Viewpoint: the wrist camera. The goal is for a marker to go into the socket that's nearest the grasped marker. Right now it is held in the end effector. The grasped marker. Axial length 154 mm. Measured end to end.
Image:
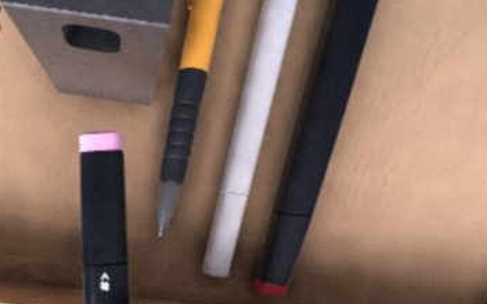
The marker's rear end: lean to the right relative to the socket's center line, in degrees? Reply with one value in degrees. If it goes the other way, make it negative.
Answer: 11
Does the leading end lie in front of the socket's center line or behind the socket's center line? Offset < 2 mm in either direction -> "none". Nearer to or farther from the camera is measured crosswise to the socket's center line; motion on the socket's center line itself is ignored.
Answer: none
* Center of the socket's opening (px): (92, 39)
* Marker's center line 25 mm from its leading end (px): (104, 221)
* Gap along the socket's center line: 22.2 mm
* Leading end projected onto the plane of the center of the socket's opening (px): (114, 43)
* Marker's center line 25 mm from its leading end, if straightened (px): (88, 221)
